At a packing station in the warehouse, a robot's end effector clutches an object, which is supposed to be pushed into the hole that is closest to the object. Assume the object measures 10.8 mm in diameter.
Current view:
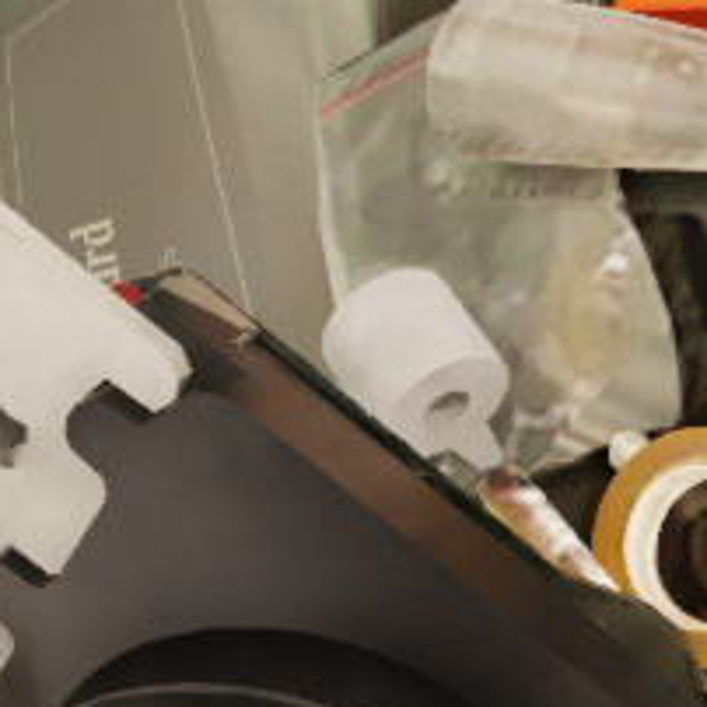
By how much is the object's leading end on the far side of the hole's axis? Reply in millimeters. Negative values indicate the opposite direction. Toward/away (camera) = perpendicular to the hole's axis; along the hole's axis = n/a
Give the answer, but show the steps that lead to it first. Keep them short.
Leading end at [495, 478], hole at [445, 409]
Gap along the axis ≈ 24.2 mm
Pushed straight in, it lands at [437, 393]
Its miss has a component of 17.9 px closer to the camera
Scale that way ≈ 2.41 px/mm
Offset = 17.9 / 2.41 = 7.4 mm
Final answer: -7.4
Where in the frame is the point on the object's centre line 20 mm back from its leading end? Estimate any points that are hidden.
[552, 551]
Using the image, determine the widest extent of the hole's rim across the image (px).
55 px
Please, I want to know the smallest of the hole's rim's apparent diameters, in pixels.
28 px
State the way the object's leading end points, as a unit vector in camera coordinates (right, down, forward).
[-0.55, -0.72, 0.42]
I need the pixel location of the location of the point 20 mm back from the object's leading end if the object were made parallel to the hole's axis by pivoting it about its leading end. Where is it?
[547, 555]
